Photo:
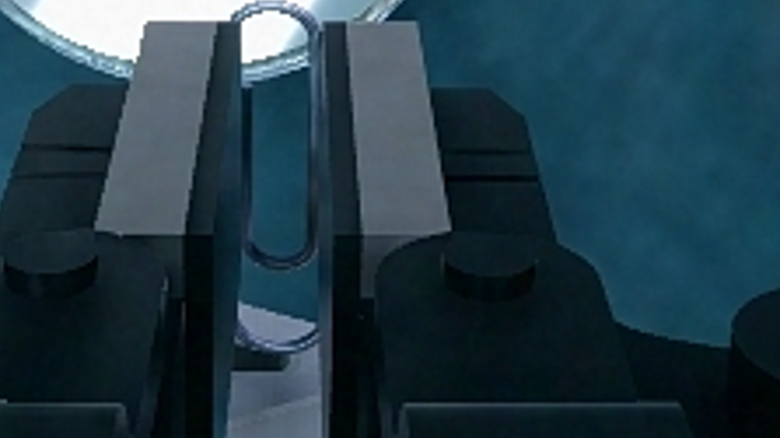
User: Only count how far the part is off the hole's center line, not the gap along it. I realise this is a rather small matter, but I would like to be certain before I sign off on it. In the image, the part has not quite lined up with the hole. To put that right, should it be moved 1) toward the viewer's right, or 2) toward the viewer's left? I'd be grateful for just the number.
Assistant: 2
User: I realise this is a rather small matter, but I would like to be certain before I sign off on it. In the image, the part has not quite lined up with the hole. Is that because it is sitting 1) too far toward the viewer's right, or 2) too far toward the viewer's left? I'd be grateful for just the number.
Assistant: 1
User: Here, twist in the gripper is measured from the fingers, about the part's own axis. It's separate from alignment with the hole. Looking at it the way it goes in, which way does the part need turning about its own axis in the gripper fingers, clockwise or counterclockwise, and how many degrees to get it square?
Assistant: 6.3° counterclockwise
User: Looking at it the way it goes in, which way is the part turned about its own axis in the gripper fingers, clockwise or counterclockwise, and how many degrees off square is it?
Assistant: 6.3° clockwise
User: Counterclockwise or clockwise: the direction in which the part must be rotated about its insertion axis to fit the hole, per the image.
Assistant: counterclockwise
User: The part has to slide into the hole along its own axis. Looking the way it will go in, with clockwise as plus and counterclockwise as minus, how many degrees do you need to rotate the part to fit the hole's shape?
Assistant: -6.8°
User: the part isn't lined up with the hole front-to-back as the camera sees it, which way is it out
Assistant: forward, toward the camera
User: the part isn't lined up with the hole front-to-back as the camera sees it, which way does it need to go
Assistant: back, away from the camera
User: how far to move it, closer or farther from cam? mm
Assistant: farther, 2 mm
